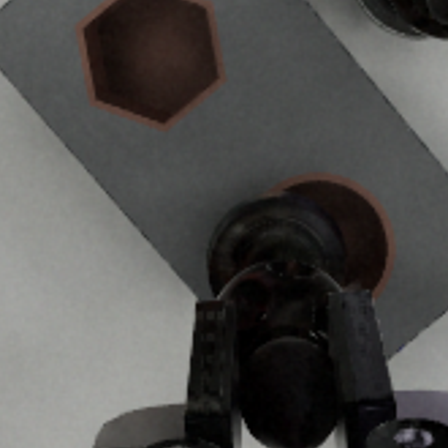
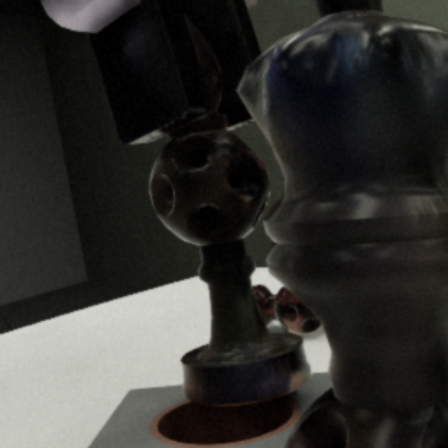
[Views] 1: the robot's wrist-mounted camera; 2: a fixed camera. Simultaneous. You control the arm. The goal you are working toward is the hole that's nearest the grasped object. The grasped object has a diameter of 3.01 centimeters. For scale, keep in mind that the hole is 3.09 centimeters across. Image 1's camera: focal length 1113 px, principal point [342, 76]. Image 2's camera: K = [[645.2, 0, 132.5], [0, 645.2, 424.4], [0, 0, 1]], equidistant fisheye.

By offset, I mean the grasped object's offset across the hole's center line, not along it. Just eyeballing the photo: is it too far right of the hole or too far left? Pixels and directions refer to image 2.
It's too far right.

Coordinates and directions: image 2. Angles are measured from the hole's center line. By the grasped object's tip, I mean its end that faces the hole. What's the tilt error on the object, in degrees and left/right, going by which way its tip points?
2° right

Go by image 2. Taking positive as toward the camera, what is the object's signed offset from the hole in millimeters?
-7 mm

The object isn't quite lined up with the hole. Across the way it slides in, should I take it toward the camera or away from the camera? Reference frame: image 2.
toward

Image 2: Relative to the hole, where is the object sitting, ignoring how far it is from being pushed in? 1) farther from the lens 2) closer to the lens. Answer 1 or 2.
1

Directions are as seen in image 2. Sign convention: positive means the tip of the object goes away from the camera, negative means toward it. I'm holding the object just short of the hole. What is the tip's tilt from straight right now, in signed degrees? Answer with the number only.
-2

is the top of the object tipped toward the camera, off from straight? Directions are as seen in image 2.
no
